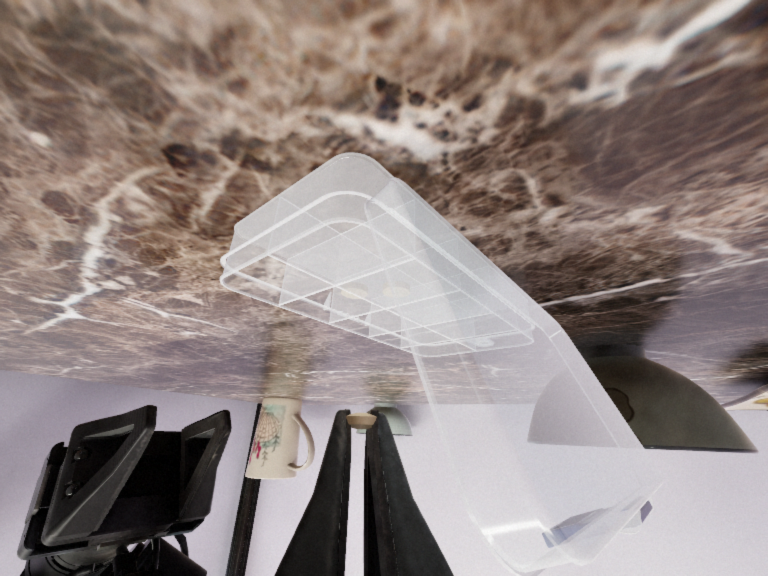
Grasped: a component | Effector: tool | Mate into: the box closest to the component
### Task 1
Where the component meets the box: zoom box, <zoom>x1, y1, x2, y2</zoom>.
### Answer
<zoom>260, 260, 480, 480</zoom>
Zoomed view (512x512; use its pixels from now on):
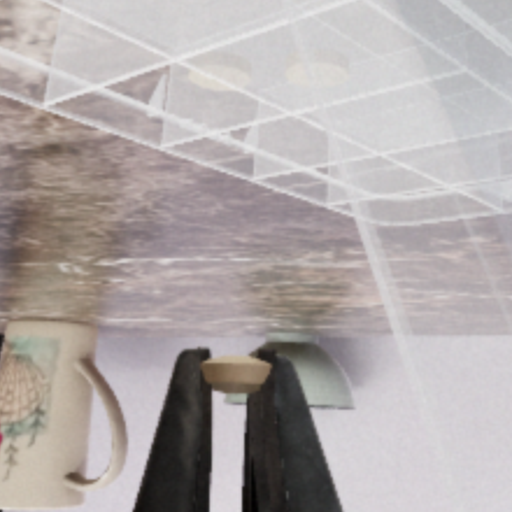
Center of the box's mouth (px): [270, 151]
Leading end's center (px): [236, 354]
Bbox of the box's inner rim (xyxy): [164, 115, 376, 178]
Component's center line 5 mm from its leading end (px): [234, 388]
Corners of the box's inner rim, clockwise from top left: [164, 147], [291, 115], [376, 154], [253, 178]
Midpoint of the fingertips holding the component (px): [231, 372]
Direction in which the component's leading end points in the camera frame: [0.02, -0.92, 0.40]
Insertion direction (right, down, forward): [0.04, -0.91, 0.41]
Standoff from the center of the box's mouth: 35.1 mm
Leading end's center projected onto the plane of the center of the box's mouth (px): [249, 145]
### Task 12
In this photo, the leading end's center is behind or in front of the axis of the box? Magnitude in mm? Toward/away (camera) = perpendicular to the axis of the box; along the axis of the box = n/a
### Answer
In front, 2.4 mm
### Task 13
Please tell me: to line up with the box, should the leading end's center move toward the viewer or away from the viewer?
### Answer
Away
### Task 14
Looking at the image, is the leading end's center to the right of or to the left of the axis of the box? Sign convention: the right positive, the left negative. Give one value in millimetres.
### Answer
-3.8
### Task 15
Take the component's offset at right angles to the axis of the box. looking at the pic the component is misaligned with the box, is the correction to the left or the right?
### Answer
to the right
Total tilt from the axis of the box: 1 deg
